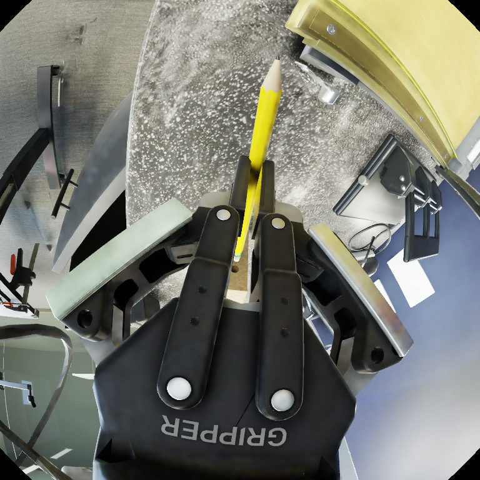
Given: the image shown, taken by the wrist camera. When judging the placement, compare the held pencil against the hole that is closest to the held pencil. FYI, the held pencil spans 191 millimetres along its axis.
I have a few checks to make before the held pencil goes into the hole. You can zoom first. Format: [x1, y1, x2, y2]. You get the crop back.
[190, 190, 290, 290]
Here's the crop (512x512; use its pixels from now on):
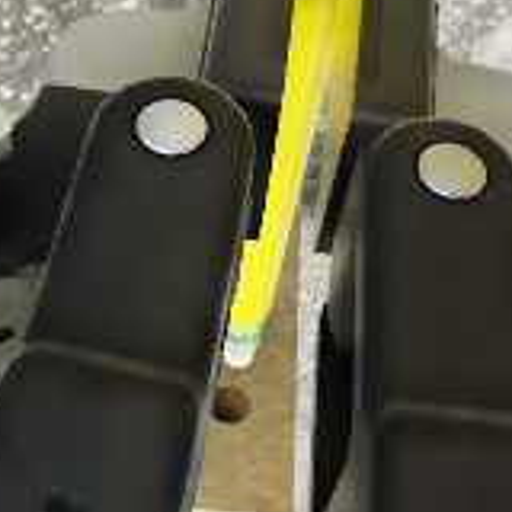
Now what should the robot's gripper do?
Swing the held pencil's rear end 11 degrees away from the viewer, pivoting on its leading end. Shift the held pencil 3.1 mm toward the viewer. Then guide it straight in.
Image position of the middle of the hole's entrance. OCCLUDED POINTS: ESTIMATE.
(229, 405)
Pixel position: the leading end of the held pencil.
(237, 354)
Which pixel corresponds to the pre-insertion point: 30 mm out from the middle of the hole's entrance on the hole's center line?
(244, 328)
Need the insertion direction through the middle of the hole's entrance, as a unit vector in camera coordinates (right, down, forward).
[-0.12, 0.60, 0.79]
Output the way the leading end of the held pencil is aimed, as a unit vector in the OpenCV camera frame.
[-0.09, 0.43, 0.90]
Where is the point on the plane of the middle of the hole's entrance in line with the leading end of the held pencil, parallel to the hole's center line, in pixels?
(230, 392)
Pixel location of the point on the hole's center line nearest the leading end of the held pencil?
(236, 367)
